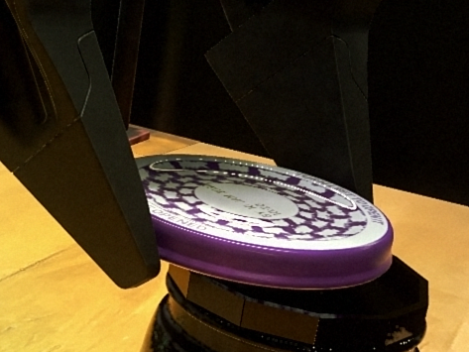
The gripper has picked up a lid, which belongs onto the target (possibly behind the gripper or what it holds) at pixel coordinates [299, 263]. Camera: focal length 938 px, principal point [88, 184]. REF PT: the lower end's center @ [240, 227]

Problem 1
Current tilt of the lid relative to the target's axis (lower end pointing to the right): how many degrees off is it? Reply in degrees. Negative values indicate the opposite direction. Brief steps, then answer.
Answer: Lower end at [240, 227]
10 mm back along its center line: [248, 186]
If it were straight, that would be at [247, 186]
The difference has a component of 1.0 px to the right
At about 4.47 px/mm, that's 1.0 / 4.47 = 0.2 mm
Its rear end leans asin(0.2 / 10) = 1° that way, so its lower end points to the left
=> -1
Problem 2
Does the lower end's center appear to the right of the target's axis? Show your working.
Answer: Lower end at [240, 227], target at [299, 263]
Gap along the axis ≈ 8.4 mm
Pushed straight on, it lands at [235, 261]
Its miss has a component of 63.7 px to the left
Scale that way ≈ 4.35 px/mm
Offset = 63.7 / 4.35 = 14.6 mm
=> no
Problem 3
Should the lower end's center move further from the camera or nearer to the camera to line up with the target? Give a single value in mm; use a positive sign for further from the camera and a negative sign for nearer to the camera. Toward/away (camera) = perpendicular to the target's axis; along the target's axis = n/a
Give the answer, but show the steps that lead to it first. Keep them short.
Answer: Lower end at [240, 227], target at [299, 263]
Gap along the axis ≈ 8.4 mm
Pushed straight on, it lands at [235, 261]
Its miss has a component of 10.2 px nearer to the camera
Scale that way ≈ 1.45 px/mm
Offset = 10.2 / 1.45 = 7.0 mm
=> 7.0
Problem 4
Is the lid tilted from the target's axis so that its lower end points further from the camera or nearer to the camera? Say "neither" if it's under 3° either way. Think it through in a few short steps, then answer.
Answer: Lower end at [240, 227]
10 mm back along its center line: [248, 186]
If it were straight, that would be at [247, 186]
The difference has a component of 0.1 px nearer to the camera
At about 1.2 px/mm, that's 0.1 / 1.2 = 0.1 mm
Its rear end leans asin(0.1 / 10) = 1° that way, so its lower end points further from the camera
=> neither
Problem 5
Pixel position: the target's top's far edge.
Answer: [302, 225]
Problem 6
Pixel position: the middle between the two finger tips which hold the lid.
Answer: [262, 260]
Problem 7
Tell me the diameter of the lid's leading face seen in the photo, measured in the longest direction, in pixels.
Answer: 300 px
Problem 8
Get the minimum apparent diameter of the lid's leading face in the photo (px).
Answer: 96 px
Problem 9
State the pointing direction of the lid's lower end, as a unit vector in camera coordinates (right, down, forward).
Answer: [-0.13, 0.94, 0.30]
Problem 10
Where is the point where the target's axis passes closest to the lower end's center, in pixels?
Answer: [305, 230]
